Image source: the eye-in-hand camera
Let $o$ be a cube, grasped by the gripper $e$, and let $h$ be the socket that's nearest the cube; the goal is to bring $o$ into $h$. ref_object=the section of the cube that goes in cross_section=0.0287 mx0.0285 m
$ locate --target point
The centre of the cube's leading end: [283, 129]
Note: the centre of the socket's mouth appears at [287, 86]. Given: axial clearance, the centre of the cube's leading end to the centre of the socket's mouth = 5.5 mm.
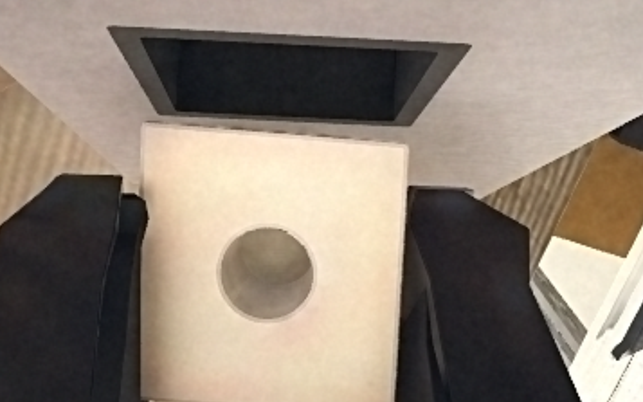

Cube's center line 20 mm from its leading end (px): [274, 289]
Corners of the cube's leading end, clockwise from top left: [140, 120], [189, 123], [390, 135], [411, 137]
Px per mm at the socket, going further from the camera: 2.3
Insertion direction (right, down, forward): [0.04, -0.99, 0.14]
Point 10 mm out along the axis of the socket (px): [283, 165]
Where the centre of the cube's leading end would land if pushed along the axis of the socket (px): [285, 85]
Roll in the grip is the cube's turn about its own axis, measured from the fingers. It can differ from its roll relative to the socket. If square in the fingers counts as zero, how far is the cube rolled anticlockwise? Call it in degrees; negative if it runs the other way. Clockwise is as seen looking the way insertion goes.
+6
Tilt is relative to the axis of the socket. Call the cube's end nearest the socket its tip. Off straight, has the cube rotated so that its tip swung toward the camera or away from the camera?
Toward the camera
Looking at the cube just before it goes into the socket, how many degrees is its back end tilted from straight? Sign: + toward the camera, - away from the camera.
-13°
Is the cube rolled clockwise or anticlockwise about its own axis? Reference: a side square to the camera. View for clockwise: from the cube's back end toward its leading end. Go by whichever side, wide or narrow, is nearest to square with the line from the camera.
Anticlockwise
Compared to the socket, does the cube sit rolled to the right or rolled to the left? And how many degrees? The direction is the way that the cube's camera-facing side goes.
4° left
